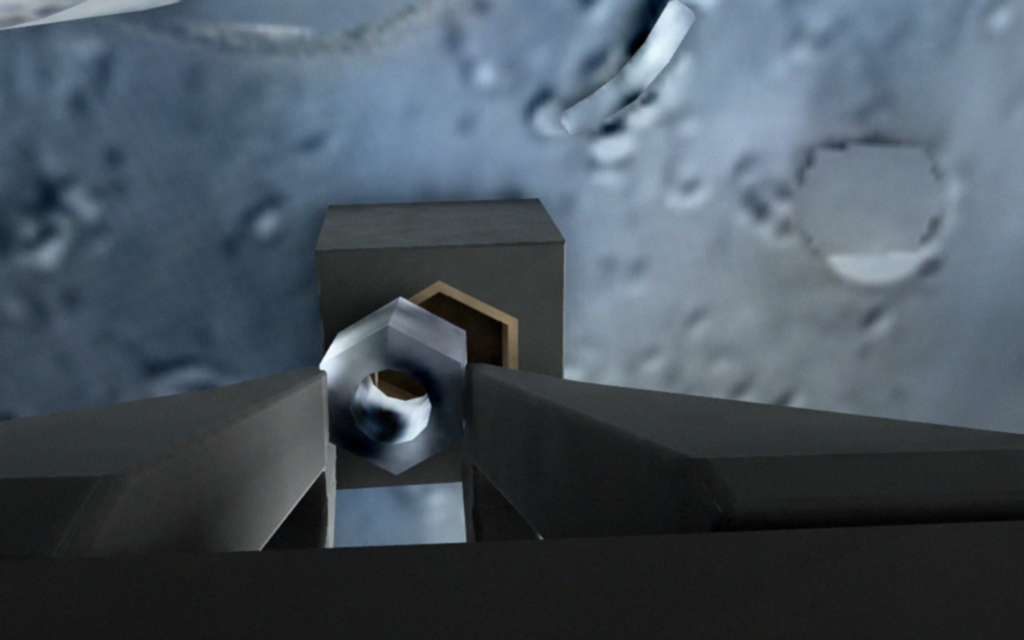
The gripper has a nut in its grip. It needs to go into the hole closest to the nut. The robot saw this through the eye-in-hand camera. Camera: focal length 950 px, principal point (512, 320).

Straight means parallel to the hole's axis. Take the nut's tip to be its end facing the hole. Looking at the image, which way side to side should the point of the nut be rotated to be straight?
Left
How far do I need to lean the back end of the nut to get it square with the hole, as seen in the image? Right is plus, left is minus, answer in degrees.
6.5°
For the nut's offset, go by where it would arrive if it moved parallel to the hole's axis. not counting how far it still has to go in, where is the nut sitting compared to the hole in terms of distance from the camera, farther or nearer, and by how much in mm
nearer, 1 mm
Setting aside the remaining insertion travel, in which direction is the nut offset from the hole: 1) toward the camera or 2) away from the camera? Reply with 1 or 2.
1
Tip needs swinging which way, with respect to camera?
Toward the camera.
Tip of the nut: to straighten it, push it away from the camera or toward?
Toward
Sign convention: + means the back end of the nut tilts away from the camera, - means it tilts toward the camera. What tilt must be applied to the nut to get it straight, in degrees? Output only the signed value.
+2.9
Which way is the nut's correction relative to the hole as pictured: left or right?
Right
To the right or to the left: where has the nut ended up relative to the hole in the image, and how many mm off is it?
To the left, 5 mm
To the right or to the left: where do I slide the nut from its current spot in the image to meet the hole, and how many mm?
To the right, 5 mm
